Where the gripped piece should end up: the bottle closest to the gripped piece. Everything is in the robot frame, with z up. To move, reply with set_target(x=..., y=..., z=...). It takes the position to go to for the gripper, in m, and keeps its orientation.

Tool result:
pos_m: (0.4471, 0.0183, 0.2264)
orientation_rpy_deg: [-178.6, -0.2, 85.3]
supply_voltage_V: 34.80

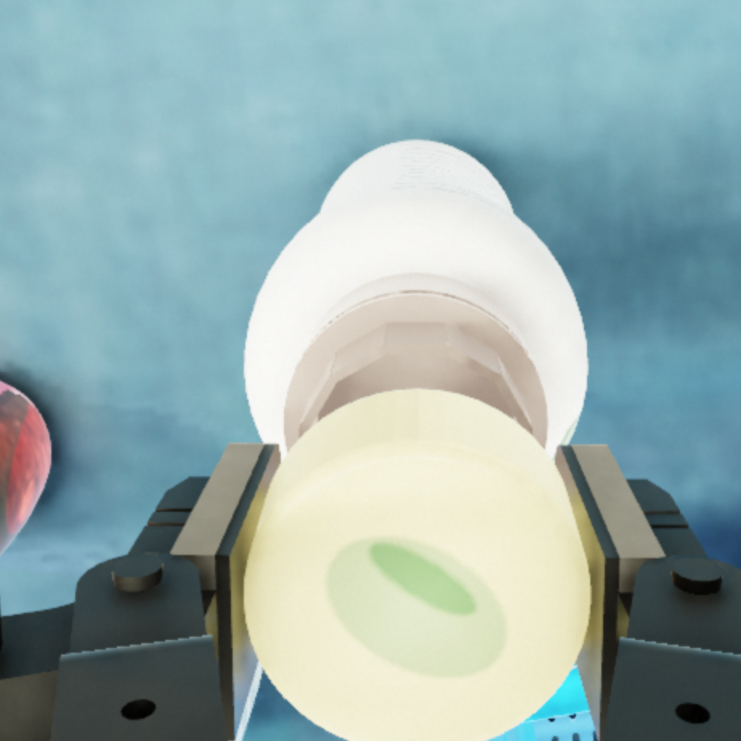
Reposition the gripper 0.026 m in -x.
set_target(x=0.4211, y=0.0183, z=0.2264)
